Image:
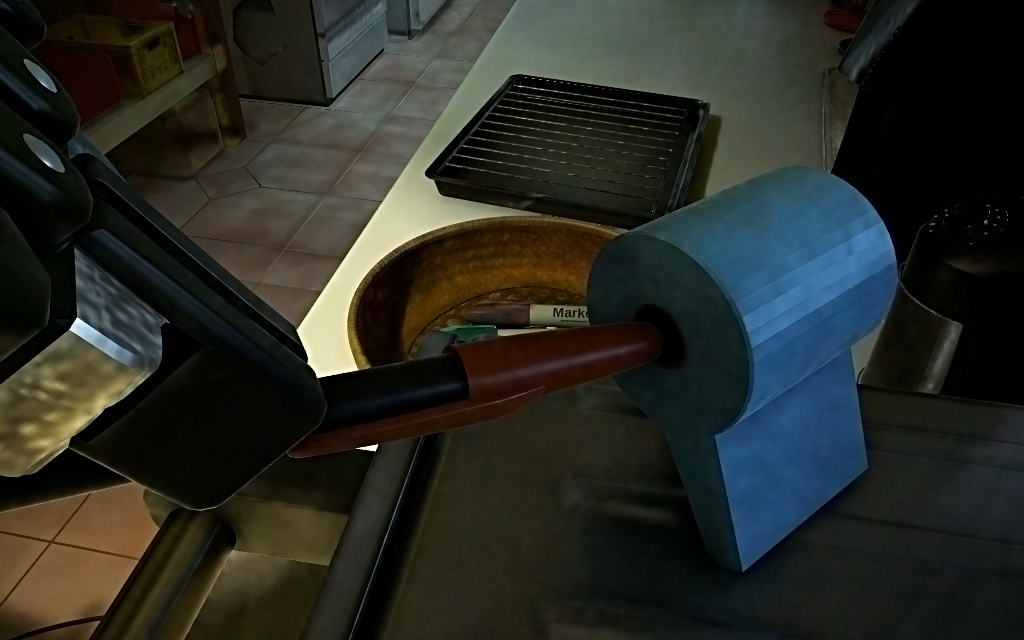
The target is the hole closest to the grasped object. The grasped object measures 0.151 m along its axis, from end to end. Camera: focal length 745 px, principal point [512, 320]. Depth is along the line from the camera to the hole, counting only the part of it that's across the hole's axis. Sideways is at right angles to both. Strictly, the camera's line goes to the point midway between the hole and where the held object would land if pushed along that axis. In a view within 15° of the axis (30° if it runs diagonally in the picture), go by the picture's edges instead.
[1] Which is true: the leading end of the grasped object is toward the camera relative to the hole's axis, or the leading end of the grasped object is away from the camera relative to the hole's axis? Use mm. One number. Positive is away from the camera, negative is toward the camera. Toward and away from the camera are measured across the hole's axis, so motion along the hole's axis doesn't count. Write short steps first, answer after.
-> Leading end at [651, 340], hole at [659, 337]
Gap along the axis ≈ 3.1 mm
Pushed straight in, it lands at [664, 333]
Its miss has a component of 6.2 px toward the camera
Scale that way ≈ 3.62 px/mm
Offset = 6.2 / 3.62 = 1.7 mm
So: -1.7

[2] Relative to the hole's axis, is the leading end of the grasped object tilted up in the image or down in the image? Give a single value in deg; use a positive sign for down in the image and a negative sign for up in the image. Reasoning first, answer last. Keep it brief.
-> Leading end at [651, 340]
50 mm back along its center line: [370, 398]
If it were straight, that would be at [401, 476]
The difference has a component of 84.0 px up in the image
At about 7.08 px/mm, that's 84.0 / 7.08 = 11.9 mm
Its tail end leans asin(11.9 / 50) = 14° that way, so its leading end points down in the image
So: 14

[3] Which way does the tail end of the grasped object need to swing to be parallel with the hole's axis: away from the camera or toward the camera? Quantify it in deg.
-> 1 degree toward

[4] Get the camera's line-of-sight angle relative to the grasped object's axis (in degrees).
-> 54

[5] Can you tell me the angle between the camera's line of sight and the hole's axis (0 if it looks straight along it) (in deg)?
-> 51

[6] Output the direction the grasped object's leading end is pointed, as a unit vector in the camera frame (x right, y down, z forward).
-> [0.89, -0.15, 0.44]

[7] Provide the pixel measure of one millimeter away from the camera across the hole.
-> 3.6
